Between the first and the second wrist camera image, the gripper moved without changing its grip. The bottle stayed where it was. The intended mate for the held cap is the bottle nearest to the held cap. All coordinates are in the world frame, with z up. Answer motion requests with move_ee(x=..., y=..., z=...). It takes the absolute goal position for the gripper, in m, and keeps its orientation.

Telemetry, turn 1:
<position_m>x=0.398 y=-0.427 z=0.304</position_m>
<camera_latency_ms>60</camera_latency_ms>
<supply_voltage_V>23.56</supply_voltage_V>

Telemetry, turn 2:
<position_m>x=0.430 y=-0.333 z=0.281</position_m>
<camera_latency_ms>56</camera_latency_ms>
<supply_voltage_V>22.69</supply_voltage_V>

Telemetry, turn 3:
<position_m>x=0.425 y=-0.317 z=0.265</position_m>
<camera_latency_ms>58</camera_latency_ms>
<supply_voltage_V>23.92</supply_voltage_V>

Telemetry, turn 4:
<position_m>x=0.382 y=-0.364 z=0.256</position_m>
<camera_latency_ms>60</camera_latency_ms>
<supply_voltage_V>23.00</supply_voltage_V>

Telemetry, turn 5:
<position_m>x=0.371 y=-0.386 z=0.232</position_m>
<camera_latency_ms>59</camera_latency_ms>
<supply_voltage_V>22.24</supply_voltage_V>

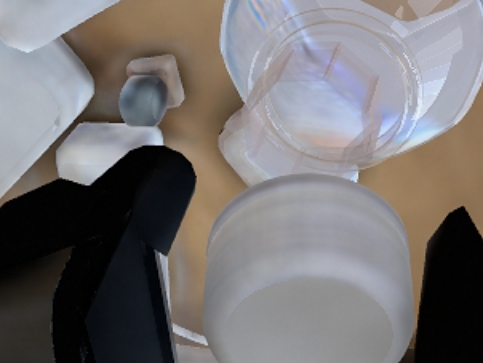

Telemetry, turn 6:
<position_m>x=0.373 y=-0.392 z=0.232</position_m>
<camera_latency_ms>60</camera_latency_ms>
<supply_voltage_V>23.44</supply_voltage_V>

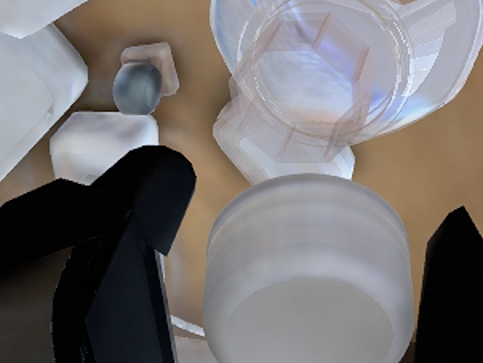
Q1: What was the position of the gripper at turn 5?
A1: x=0.371 y=-0.386 z=0.232
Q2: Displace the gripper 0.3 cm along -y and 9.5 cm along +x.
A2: move_ee(x=0.468, y=-0.395, z=0.232)
